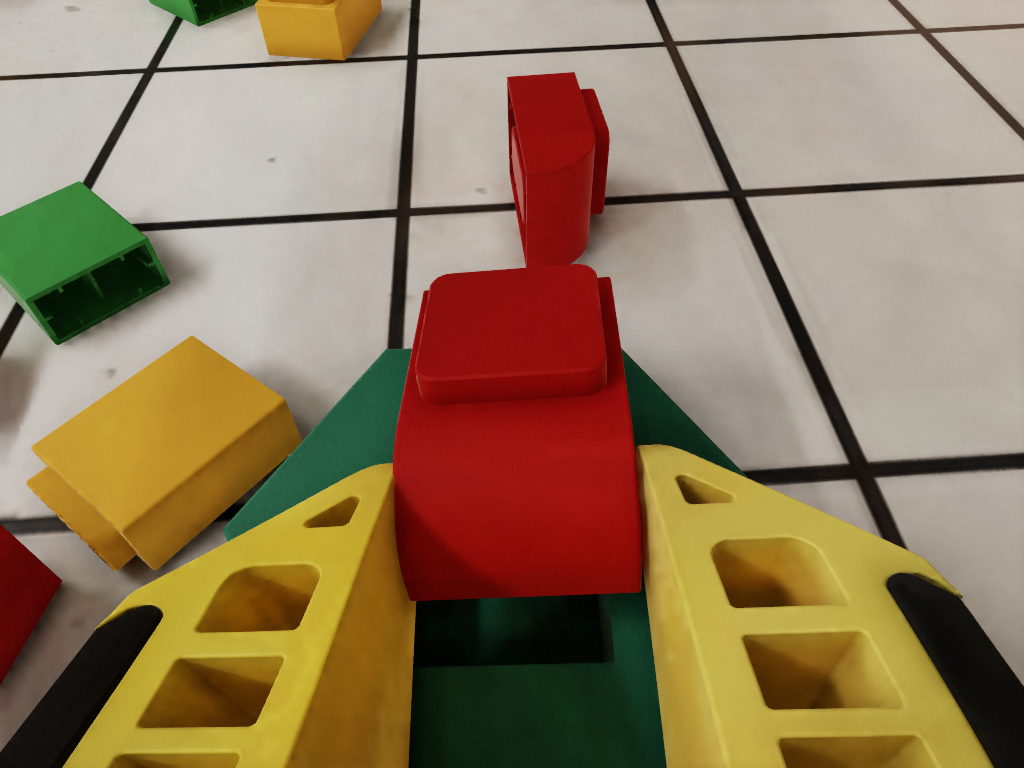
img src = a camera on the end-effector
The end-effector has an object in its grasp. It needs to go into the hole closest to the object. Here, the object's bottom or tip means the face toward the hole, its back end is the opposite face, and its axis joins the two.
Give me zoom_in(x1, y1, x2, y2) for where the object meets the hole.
zoom_in(230, 250, 710, 730)
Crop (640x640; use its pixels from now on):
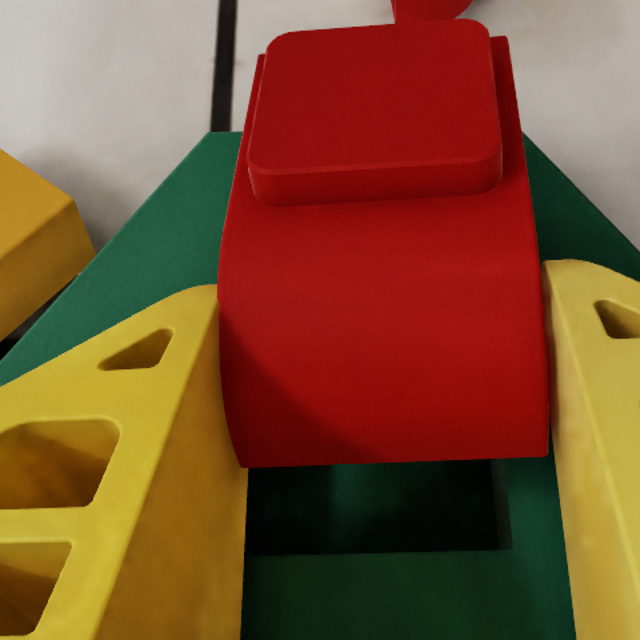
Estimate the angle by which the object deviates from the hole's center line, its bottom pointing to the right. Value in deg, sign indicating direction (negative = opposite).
4
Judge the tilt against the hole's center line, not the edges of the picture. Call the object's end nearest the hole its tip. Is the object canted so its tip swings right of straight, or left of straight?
Right
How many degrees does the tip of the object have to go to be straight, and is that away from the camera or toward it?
8°, away from the camera
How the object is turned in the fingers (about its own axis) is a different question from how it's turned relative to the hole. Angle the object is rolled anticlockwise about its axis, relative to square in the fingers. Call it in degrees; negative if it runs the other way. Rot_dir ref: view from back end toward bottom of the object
0
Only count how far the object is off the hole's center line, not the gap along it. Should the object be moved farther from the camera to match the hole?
No
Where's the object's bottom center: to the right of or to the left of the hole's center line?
right
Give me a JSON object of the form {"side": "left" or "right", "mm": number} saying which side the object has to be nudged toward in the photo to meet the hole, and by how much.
{"side": "left", "mm": 4.1}
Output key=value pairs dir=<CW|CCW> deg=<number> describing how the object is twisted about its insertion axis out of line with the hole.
dir=CW deg=2
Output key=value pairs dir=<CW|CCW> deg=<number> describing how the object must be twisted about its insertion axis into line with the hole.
dir=CCW deg=2
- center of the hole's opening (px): (363, 359)
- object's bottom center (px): (393, 288)
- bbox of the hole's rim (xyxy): [217, 207, 513, 557]
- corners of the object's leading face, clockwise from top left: (282, 167), (509, 153), (548, 456), (238, 468)
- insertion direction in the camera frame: [0.02, 0.65, 0.76]
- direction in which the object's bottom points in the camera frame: [0.10, 0.75, 0.65]
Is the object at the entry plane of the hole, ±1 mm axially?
no
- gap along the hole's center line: 0.0113 m
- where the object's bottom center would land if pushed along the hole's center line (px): (394, 338)
